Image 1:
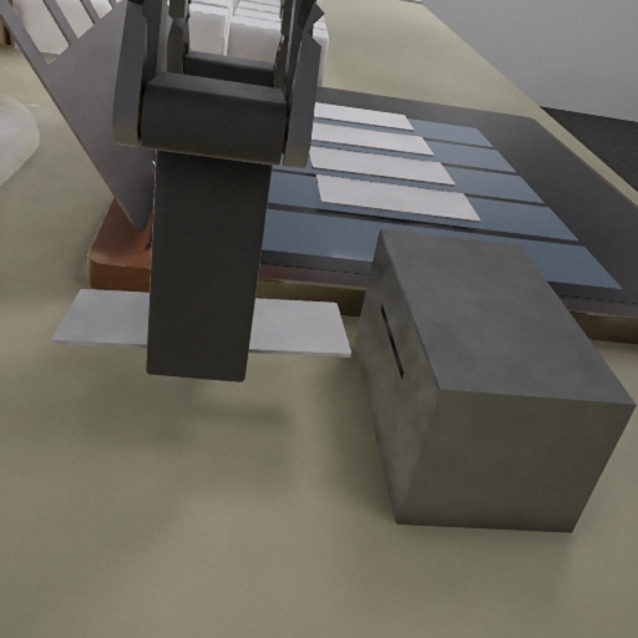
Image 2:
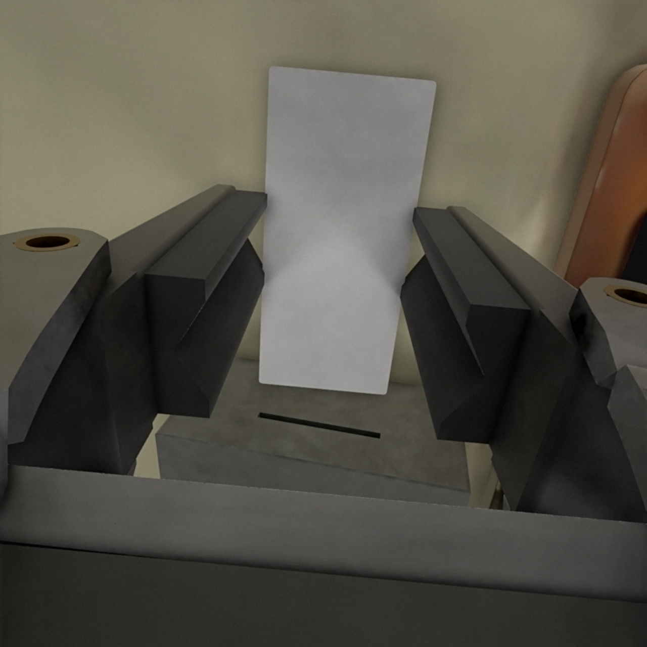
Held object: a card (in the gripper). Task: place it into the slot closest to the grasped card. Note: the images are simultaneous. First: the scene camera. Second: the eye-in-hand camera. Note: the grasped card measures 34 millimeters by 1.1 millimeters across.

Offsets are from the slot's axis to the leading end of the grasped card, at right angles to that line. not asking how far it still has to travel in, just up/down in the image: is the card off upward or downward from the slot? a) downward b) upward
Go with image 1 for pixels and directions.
b
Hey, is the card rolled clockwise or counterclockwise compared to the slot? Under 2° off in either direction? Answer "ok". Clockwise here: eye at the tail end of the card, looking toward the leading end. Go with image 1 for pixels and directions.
counterclockwise
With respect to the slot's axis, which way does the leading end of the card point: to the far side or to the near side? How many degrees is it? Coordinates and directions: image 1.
2.1° to the near side
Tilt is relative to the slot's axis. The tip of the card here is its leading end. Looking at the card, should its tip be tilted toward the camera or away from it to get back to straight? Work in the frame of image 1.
away
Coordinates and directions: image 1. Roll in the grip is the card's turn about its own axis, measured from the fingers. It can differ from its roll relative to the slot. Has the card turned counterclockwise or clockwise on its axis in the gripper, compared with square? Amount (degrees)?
0.2° clockwise
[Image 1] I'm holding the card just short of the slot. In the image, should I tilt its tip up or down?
Down
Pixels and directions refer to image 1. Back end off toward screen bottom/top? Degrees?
Toward screen bottom, 2.3°
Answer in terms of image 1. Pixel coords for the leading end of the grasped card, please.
(343, 328)
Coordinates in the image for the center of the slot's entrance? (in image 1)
(391, 338)
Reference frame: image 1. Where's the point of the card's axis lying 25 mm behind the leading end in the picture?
(253, 323)
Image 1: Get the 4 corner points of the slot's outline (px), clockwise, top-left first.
(382, 302), (403, 372), (401, 380), (380, 309)
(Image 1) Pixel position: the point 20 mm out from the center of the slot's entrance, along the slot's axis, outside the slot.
(321, 332)
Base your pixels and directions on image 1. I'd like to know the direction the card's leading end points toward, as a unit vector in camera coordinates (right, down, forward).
[0.99, 0.05, 0.12]
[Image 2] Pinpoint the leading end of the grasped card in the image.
(322, 387)
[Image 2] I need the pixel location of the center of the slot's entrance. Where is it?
(318, 425)
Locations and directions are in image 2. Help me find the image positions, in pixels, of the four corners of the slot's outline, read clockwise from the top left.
(259, 412), (380, 433), (380, 438), (257, 417)
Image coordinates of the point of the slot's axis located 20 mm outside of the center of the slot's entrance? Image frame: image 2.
(322, 365)
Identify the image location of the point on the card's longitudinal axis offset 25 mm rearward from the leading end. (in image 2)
(331, 300)
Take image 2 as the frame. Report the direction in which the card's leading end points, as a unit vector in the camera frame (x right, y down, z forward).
[-0.08, 0.91, 0.40]
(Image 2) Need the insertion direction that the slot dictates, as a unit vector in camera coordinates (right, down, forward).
[-0.07, 0.89, 0.45]
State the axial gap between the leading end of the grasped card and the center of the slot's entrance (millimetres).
14
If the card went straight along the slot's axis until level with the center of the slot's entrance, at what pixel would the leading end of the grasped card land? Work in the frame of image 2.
(319, 429)
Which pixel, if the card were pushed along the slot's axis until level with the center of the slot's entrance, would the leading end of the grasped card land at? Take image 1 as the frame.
(392, 332)
